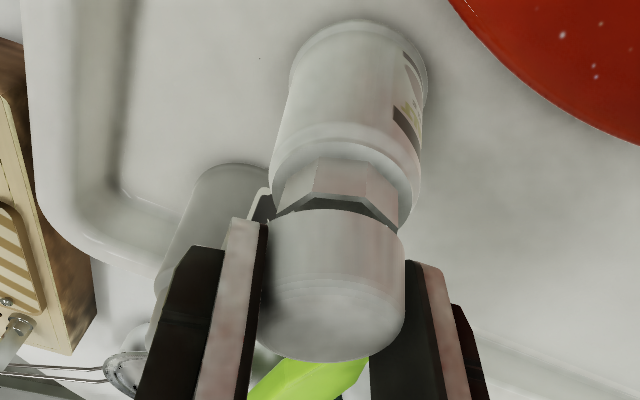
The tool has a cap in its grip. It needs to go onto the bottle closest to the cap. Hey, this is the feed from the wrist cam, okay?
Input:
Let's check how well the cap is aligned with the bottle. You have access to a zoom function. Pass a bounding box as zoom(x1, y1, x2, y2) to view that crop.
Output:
zoom(210, 150, 440, 380)
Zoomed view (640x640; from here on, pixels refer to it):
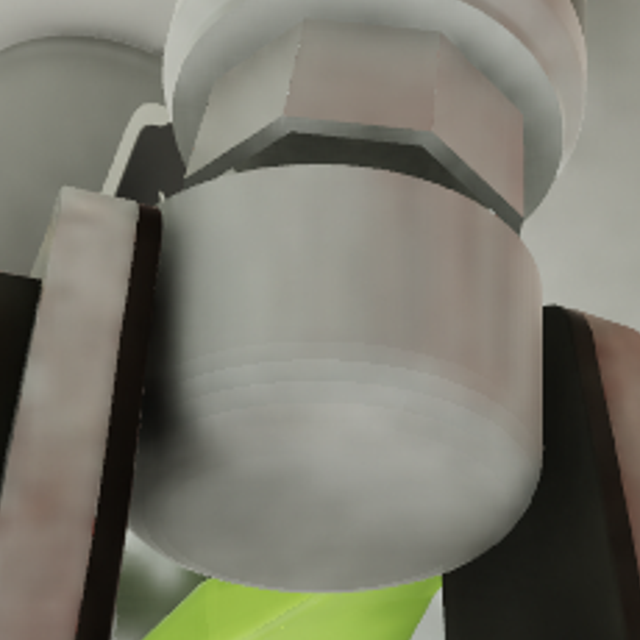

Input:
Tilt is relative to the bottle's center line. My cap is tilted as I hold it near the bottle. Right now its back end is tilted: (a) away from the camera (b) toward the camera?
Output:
a

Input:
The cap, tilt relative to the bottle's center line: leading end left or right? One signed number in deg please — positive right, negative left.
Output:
-7

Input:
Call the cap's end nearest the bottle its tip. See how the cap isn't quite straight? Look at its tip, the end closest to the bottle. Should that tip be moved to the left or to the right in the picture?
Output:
Right

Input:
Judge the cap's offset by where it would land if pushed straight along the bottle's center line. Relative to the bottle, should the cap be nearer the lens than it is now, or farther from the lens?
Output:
Nearer
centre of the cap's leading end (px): [319, 311]
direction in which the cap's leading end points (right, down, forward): [0.01, -0.73, 0.69]
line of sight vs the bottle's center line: 48°
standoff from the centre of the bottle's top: 5 mm
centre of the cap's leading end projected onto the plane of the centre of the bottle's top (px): [327, 261]
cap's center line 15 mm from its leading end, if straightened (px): [288, 496]
